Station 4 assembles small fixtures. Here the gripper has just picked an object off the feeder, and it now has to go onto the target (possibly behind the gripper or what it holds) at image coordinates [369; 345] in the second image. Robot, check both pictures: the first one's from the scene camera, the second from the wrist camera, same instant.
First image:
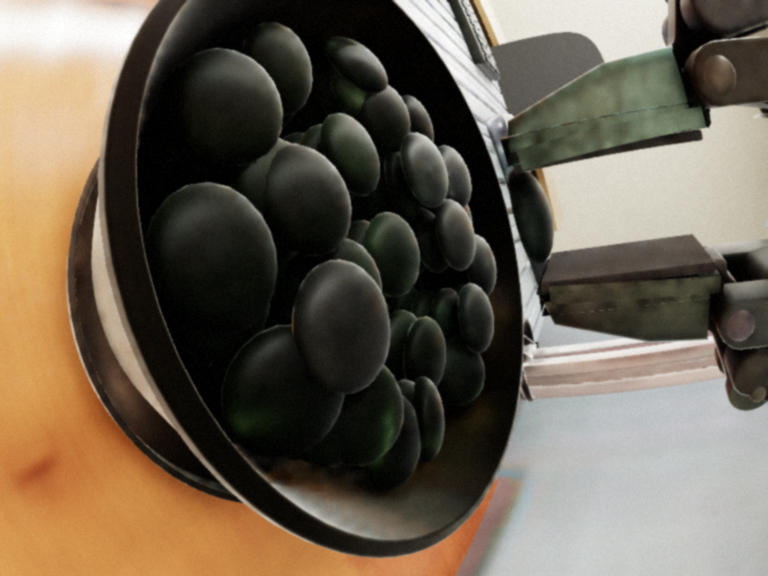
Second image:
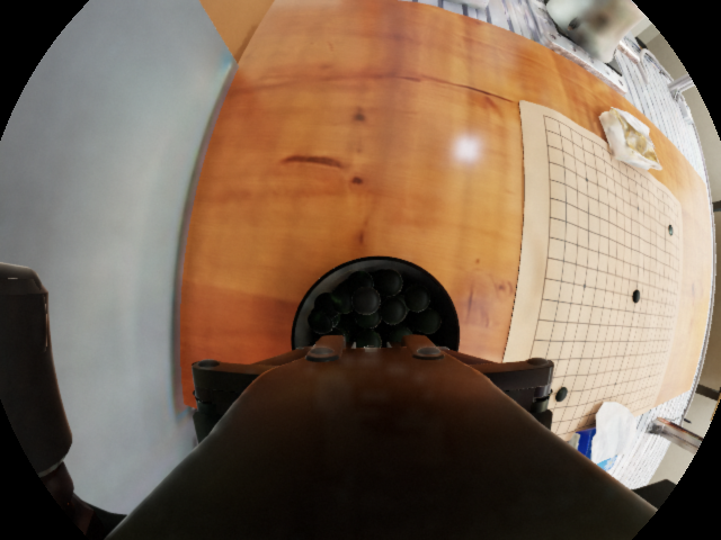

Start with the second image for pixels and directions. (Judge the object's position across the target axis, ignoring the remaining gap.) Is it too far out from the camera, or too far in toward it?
Too far out from the camera, 1.7 mm.
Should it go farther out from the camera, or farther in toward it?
Farther in toward the camera, 1.7 mm.
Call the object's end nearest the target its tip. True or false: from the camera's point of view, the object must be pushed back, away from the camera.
False
